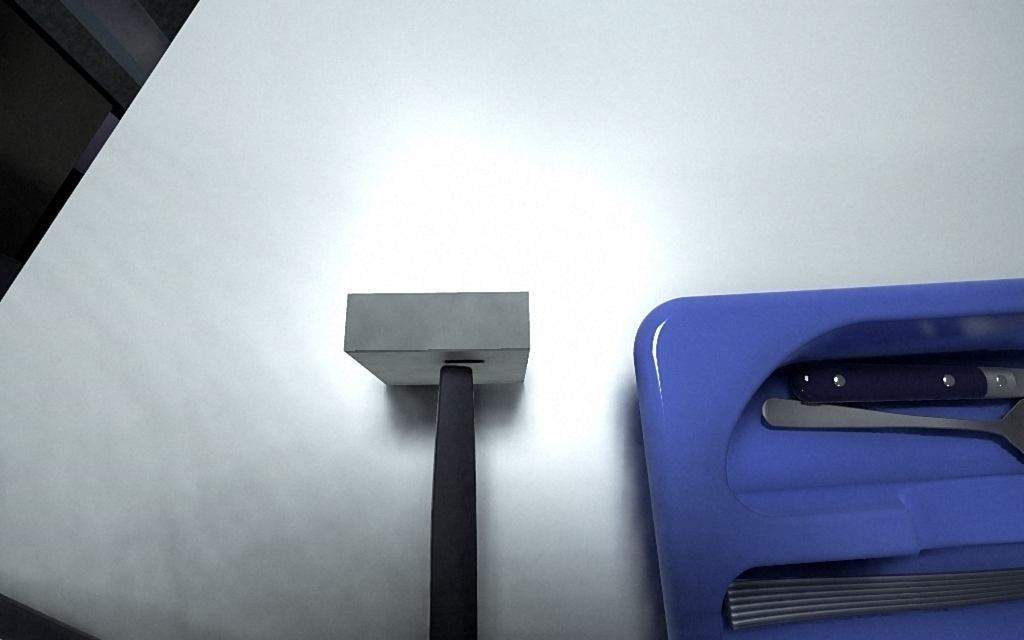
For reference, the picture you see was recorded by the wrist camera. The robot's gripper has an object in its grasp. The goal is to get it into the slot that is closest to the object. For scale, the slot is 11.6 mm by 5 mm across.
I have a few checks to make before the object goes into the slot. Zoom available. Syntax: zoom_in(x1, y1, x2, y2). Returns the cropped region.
zoom_in(380, 340, 520, 480)
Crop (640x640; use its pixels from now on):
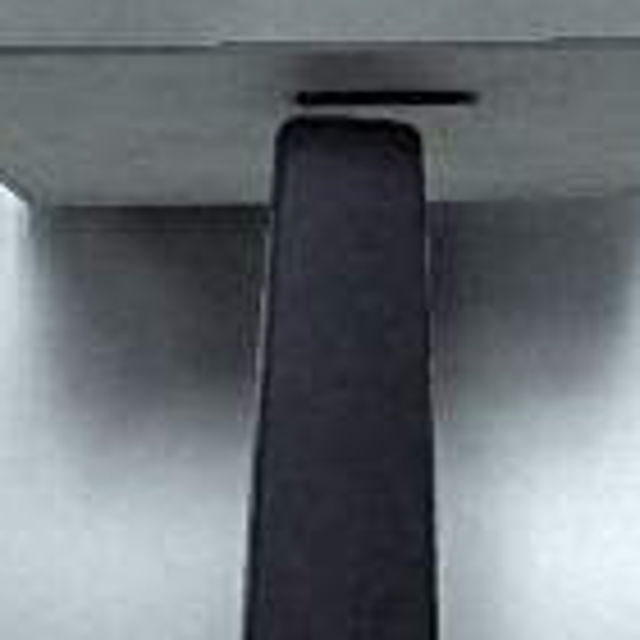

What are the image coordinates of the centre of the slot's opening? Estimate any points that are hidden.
[383, 97]

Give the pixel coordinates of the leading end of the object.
[350, 117]

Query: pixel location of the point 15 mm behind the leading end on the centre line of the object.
[346, 341]

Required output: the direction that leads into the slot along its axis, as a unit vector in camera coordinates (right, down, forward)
[-0.02, -0.96, 0.28]

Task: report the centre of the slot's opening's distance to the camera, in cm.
16.7 cm

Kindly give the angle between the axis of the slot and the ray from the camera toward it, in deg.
78.0

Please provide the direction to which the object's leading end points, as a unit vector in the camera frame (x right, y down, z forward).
[-0.02, -0.94, 0.35]

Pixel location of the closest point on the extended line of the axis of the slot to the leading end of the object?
[383, 118]

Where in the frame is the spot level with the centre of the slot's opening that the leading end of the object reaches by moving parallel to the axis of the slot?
[350, 97]

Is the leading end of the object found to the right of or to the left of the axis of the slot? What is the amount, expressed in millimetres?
2.2 mm left

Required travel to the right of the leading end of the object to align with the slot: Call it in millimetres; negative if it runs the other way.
2.2

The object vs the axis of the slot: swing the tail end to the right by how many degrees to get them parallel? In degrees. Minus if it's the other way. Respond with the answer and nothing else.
0.3

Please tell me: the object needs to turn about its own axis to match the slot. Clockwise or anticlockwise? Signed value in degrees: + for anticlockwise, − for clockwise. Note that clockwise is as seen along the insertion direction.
16.4
